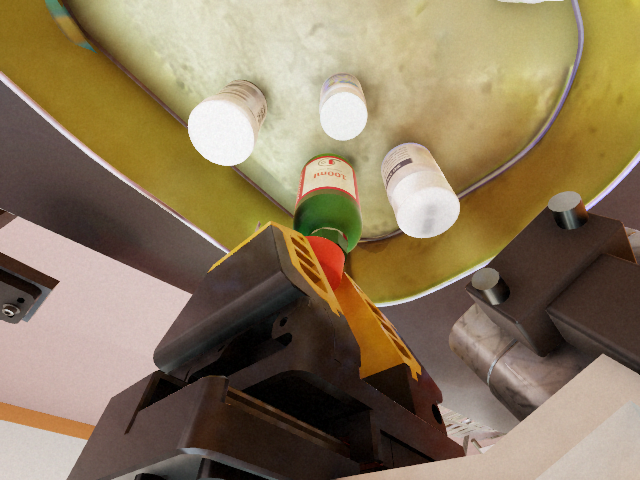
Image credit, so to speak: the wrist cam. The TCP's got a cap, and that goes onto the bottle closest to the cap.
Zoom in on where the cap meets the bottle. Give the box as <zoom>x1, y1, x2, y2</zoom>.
<zoom>270, 190, 390, 310</zoom>
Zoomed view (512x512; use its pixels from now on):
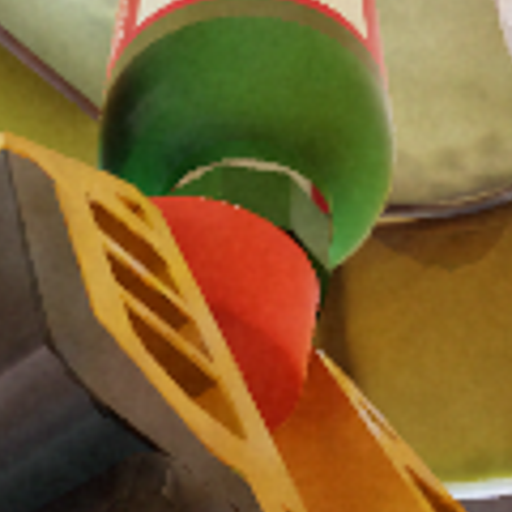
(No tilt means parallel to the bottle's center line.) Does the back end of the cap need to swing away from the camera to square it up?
No
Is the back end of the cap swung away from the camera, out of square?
Yes
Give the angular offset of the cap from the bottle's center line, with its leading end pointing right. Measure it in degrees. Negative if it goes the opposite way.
+9
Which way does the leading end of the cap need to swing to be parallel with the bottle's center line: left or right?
Left
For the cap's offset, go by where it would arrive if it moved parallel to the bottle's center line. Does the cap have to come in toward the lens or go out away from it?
out
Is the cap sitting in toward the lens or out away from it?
in
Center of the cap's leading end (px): x=200, y=277
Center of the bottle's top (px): x=239, y=289
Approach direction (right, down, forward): [0.03, -0.63, 0.78]
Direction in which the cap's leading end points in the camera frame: [0.19, -0.71, 0.68]
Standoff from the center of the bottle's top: 4.8 mm
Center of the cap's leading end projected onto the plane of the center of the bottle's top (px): x=202, y=250
